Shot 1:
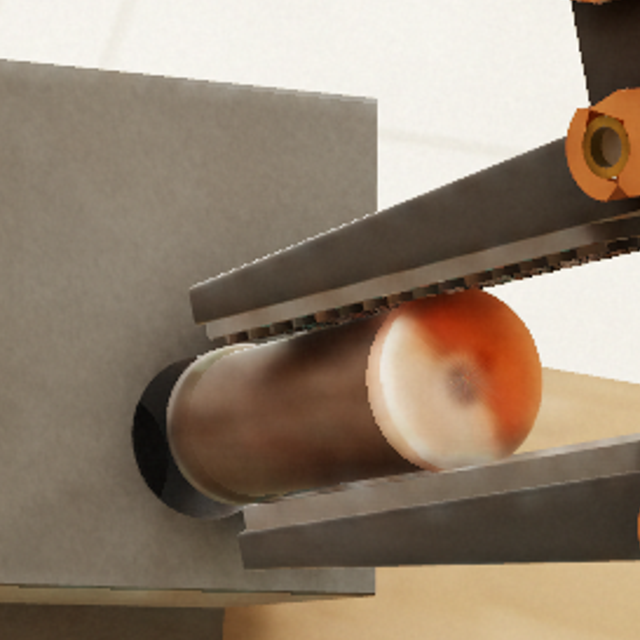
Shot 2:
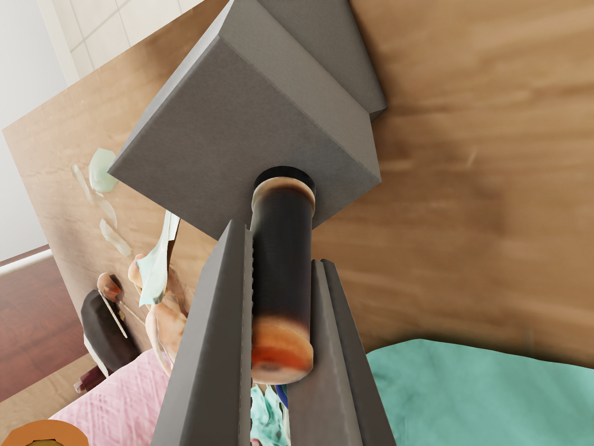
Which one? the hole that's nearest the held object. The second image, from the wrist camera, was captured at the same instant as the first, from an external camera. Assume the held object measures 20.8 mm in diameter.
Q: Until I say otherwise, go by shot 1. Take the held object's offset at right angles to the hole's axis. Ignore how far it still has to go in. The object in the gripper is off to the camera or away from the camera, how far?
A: Away from the camera, 1.4 mm.

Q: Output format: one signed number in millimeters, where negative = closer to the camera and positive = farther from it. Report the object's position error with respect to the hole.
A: 1.4

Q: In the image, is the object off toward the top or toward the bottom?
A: Top

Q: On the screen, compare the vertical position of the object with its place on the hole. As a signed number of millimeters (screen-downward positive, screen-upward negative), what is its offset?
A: -0.6 mm

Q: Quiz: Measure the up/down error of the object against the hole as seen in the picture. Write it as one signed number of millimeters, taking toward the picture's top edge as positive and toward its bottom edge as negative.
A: +0.6 mm
